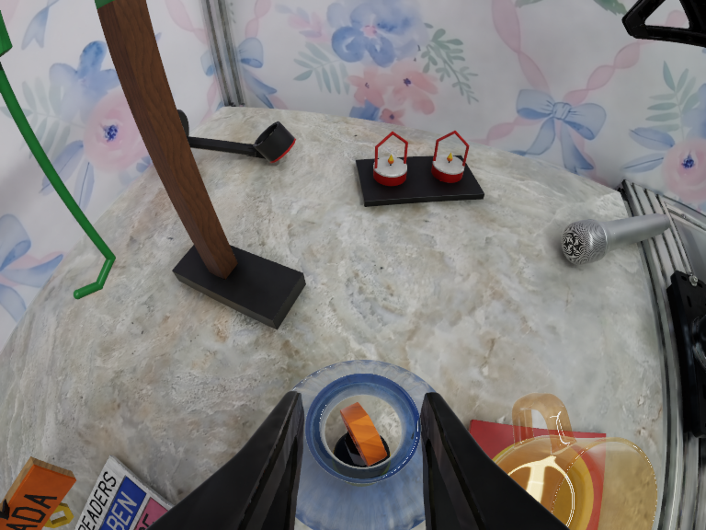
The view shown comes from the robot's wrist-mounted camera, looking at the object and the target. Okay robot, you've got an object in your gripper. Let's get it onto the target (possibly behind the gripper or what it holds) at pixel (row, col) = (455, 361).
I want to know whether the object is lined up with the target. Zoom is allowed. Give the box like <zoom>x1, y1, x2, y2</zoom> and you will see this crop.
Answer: <zoom>220, 260, 490, 530</zoom>
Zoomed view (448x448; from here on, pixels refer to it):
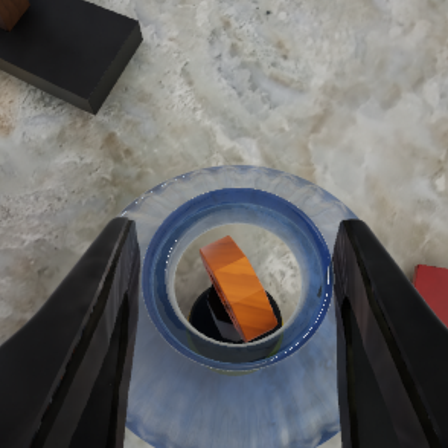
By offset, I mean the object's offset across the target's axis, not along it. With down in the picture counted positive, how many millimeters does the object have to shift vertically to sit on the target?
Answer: 2.4 mm
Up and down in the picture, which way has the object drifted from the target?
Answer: Up
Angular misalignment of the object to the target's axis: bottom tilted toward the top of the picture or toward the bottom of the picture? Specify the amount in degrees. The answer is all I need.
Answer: up, 1°
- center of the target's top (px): (235, 323)
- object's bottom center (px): (236, 313)
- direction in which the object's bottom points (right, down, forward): [0.02, 0.60, 0.80]
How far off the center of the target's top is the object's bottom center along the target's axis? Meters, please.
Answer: Can't tell exactly when looking along the axis: roughly 0.0000 to 0.0100 m. A side view would settle it.
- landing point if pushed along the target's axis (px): (236, 315)
